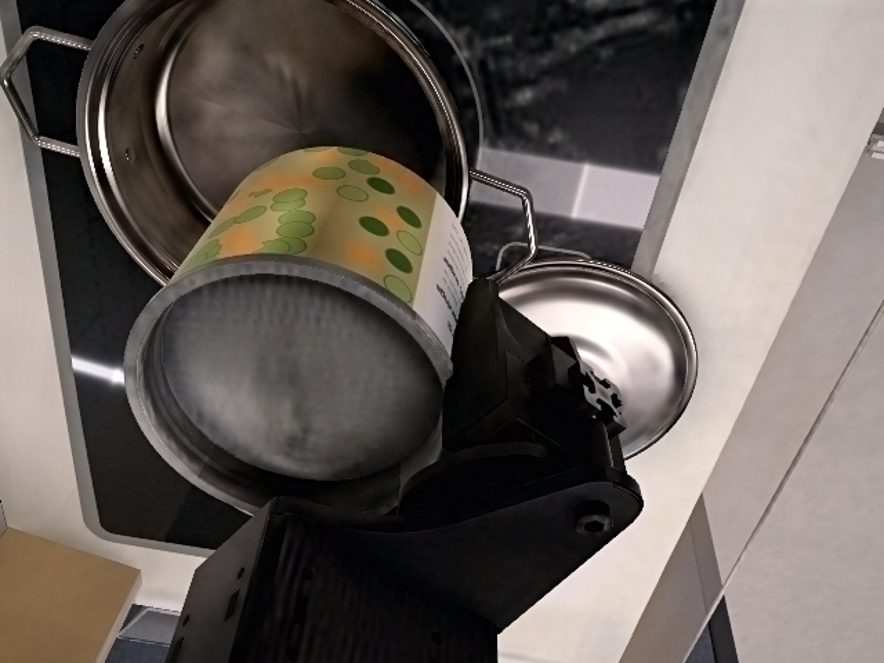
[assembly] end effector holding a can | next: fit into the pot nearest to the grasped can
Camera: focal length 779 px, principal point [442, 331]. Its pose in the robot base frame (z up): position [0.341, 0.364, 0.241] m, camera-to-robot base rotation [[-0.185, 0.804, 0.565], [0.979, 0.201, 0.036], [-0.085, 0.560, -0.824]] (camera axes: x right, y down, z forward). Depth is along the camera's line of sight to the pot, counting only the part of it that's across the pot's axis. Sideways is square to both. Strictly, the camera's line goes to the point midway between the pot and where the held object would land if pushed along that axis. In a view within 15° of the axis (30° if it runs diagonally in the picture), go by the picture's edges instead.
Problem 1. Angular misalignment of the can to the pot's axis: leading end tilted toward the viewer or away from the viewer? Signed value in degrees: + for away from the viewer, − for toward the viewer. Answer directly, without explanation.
-0.4
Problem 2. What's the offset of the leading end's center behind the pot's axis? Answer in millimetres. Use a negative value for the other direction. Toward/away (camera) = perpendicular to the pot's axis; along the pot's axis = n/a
8
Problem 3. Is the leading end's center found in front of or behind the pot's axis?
behind
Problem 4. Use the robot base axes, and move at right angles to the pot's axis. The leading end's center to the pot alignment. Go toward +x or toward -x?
-x
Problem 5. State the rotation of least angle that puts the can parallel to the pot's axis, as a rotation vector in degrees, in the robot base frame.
[0, 0, 0]
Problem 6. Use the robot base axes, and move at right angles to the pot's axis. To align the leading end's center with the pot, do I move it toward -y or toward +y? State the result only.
-y
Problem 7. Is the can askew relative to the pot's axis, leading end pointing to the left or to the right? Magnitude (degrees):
0.3° left
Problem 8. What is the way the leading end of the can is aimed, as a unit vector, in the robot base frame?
[-0.01, 0.00, -1.00]
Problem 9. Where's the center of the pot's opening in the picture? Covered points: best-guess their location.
[272, 175]
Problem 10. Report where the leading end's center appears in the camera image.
[344, 268]
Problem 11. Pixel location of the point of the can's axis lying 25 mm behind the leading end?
[323, 323]
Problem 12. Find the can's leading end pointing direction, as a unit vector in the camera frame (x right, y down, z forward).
[0.08, -0.57, 0.82]
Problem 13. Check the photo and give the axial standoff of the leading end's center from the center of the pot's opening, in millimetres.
11
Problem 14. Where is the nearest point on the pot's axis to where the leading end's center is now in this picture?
[260, 192]
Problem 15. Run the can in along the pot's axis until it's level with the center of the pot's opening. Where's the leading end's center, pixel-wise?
[351, 248]
